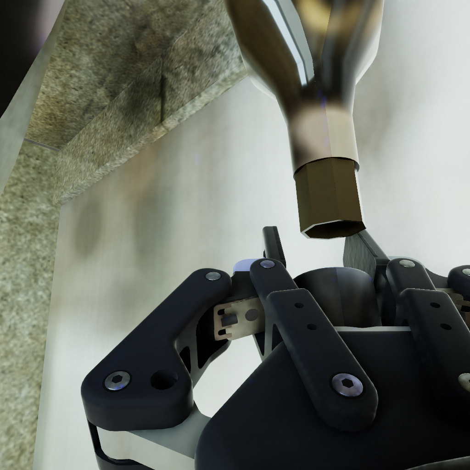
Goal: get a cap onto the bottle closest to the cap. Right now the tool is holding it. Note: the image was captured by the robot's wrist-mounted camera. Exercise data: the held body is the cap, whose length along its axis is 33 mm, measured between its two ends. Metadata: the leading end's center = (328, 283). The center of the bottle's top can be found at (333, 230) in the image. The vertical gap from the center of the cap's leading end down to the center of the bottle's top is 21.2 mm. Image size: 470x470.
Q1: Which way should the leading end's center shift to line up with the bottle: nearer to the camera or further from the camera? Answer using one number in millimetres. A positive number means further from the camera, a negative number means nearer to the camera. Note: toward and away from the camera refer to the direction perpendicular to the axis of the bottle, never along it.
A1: 4
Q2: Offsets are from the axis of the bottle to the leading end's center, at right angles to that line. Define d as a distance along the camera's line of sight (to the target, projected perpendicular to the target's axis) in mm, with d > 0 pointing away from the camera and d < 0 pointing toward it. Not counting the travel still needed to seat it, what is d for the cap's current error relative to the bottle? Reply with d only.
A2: -4
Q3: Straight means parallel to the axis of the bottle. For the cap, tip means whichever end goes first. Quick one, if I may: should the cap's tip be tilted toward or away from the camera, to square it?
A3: Toward
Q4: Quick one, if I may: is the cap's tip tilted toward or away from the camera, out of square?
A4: Away
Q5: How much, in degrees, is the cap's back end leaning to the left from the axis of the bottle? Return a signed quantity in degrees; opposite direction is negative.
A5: -1
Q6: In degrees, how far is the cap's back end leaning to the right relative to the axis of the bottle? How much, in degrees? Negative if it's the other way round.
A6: 1
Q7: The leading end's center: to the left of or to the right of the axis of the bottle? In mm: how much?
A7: 4 mm left
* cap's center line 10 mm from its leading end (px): (332, 308)
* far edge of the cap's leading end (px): (331, 297)
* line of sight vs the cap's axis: 67°
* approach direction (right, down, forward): [-0.04, -0.95, 0.30]
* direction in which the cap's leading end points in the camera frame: [0.01, -0.86, 0.51]
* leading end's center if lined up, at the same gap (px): (340, 283)
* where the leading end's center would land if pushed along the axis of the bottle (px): (322, 229)
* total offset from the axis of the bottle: 6 mm
